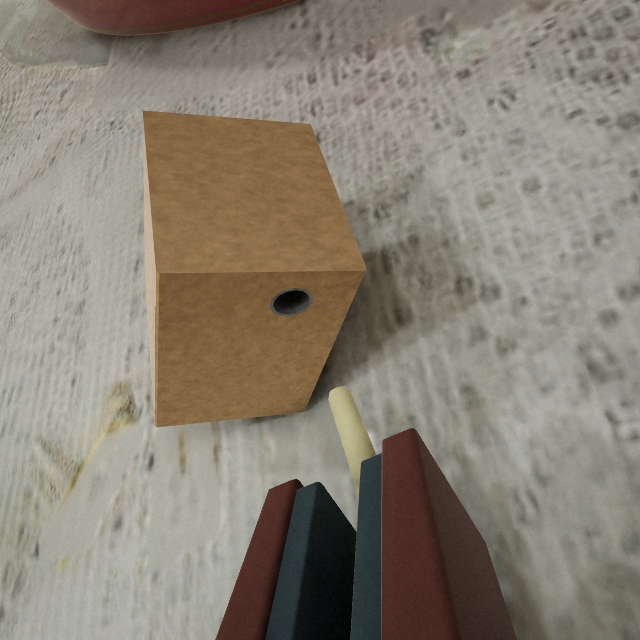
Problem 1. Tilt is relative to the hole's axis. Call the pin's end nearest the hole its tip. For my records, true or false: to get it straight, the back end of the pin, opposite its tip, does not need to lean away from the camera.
True
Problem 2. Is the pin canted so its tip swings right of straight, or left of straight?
Left
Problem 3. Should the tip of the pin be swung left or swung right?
It should be swung right.
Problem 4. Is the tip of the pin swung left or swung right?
It's swung left.
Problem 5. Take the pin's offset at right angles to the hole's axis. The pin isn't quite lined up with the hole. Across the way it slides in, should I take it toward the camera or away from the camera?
toward
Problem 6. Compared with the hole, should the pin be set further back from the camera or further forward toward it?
Further forward
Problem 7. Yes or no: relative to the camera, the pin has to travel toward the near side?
Yes
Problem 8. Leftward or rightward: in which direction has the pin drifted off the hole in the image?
Rightward
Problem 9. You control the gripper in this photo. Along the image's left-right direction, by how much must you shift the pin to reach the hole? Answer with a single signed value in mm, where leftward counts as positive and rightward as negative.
+3.1 mm
